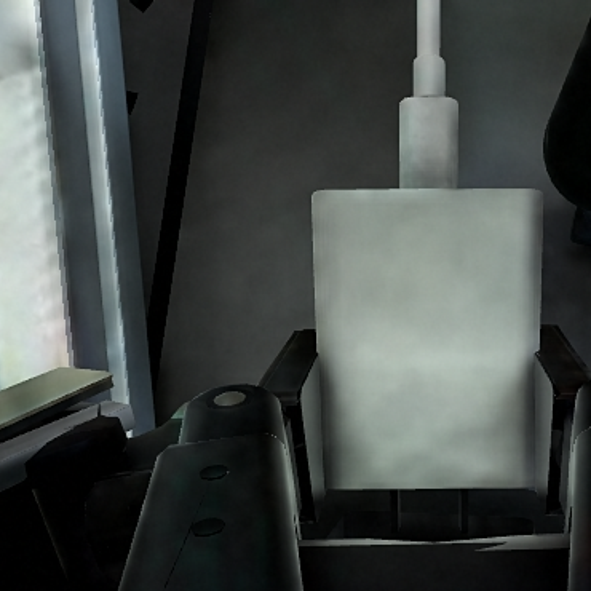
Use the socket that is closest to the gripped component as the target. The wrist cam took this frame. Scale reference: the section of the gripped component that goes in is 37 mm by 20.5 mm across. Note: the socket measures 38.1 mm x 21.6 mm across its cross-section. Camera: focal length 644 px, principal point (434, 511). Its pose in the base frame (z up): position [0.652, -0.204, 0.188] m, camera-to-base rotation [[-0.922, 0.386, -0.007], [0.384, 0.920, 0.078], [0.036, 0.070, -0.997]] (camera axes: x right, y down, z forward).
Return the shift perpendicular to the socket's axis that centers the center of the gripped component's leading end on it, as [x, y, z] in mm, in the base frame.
[-0.3, 0.1, -0.2]
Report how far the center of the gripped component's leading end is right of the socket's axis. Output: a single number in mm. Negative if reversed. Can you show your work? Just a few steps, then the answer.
Leading end at (429, 530), socket at (431, 535)
Gap along the axis ≈ 1.0 mm
Pushed straight in, it lands at (429, 535)
Its miss has a component of 1.5 px left
Scale that way ≈ 5.39 px/mm
Offset = 1.5 / 5.39 = 0.3 mm
So: -0.3
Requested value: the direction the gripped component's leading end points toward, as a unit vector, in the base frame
[0.37, 0.92, -0.10]
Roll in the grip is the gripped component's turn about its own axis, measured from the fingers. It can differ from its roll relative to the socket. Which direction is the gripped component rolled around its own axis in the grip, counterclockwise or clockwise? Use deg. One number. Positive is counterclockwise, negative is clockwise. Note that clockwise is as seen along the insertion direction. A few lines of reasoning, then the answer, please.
Across its leading end, its midline runs from (391, 530) to (467, 530)
Square in the fingers, that would run from (391, 531) to (467, 530)
So it's rolled about 1° clockwise
So: -1
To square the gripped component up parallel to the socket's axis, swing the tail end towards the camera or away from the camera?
towards
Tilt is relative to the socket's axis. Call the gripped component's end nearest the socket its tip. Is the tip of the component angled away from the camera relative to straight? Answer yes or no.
no
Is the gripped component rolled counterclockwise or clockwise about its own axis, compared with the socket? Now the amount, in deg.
8° counterclockwise
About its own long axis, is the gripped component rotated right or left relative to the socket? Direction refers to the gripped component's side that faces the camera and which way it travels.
right
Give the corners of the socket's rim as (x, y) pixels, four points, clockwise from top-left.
(346, 509), (534, 518), (535, 566), (314, 554)
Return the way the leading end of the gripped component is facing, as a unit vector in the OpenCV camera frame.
[0.01, 0.99, 0.16]
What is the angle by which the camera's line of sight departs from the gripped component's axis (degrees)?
79
